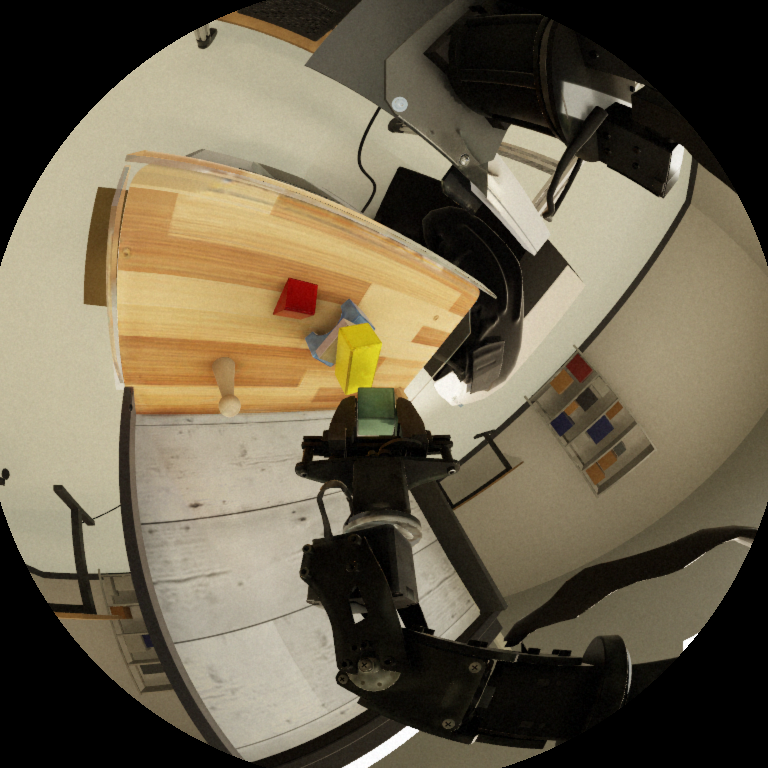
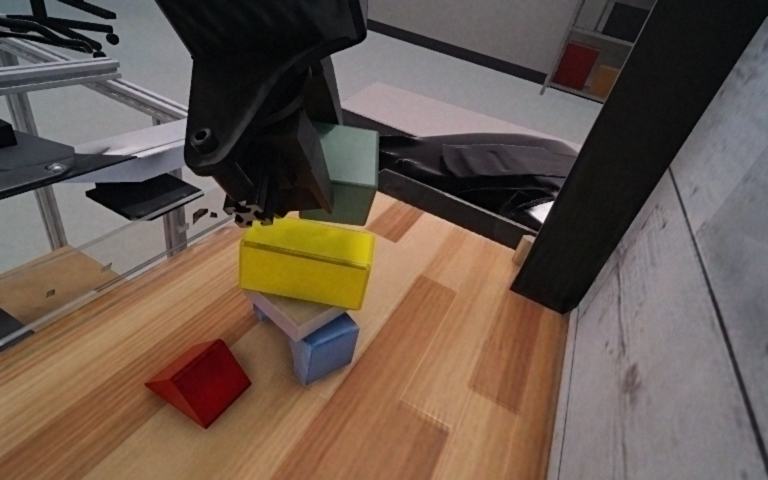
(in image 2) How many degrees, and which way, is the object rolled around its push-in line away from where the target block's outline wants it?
8° counterclockwise.
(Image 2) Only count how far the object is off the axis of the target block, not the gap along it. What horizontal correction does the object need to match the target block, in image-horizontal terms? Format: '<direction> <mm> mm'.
left 7.4 mm
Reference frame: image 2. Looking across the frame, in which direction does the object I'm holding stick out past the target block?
To the right.
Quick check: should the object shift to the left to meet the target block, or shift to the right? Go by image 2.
It should shift to the left.
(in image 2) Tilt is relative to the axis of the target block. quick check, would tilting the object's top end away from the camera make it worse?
no
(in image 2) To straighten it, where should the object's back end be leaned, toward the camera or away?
It should be leaned away from the camera.
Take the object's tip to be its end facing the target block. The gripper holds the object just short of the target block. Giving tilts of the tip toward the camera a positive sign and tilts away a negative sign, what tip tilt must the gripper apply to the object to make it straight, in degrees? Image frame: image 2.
+25°
